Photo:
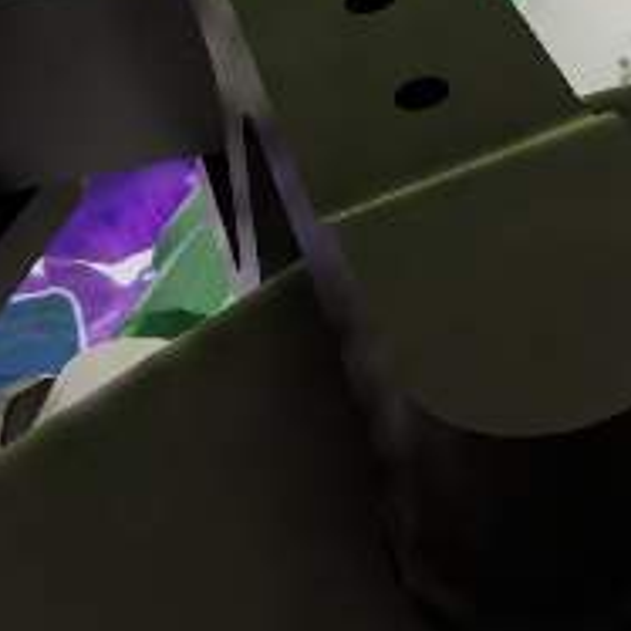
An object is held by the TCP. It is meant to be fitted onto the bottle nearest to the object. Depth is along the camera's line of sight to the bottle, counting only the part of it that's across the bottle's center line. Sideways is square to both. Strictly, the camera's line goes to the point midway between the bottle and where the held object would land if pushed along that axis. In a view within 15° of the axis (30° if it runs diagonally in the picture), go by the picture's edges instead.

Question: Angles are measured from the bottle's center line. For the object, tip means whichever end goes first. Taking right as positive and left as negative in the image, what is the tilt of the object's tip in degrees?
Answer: -10°
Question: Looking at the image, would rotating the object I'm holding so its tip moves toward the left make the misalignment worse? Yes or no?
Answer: Yes
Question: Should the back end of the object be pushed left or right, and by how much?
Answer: Left, 10°
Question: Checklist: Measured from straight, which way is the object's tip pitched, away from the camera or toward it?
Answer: The tip is pitched 9° toward the camera.
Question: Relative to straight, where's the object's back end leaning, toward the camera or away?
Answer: It's leaning away from the camera.
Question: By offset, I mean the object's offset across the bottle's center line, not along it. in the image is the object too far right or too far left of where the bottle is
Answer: too far left
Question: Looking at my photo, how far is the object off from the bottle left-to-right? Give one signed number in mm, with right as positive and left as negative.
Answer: -3 mm
